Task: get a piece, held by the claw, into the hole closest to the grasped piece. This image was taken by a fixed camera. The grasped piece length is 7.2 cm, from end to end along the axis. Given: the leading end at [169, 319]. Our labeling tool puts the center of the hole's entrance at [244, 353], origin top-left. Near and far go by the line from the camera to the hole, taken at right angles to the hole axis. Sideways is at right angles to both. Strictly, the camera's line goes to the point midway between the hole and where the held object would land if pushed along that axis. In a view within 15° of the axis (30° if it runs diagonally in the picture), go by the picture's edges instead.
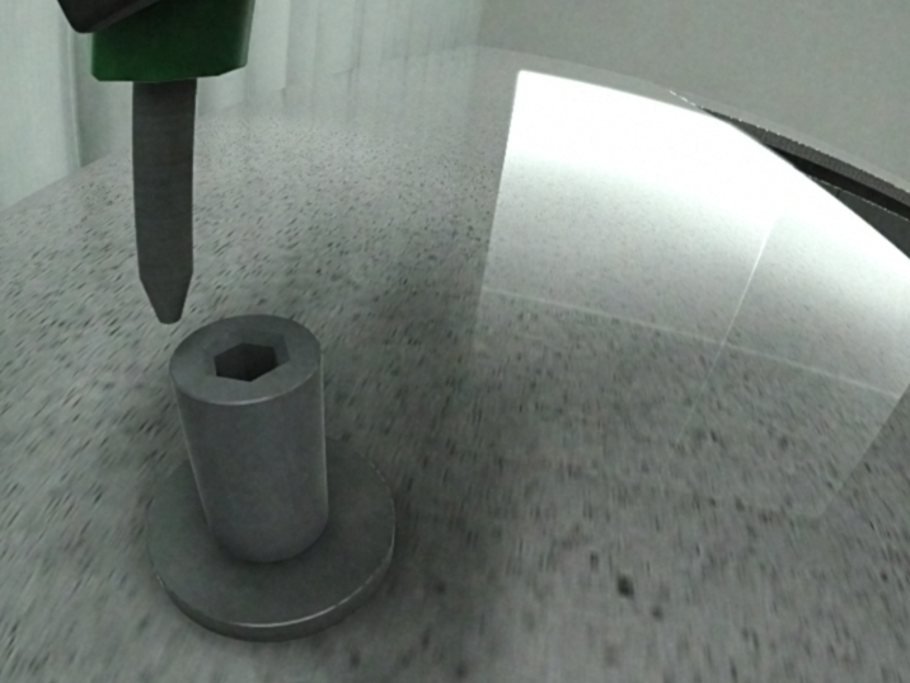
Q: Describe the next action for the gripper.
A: Tilt the piece's rear end 4° left and 4° away from the camera, pivoting on its leading end. Shift the piece 9.6 mm right. Then push it straight in.
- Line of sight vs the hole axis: 57°
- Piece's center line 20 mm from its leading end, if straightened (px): [150, 169]
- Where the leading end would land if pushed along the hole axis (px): [178, 366]
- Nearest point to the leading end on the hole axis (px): [240, 305]
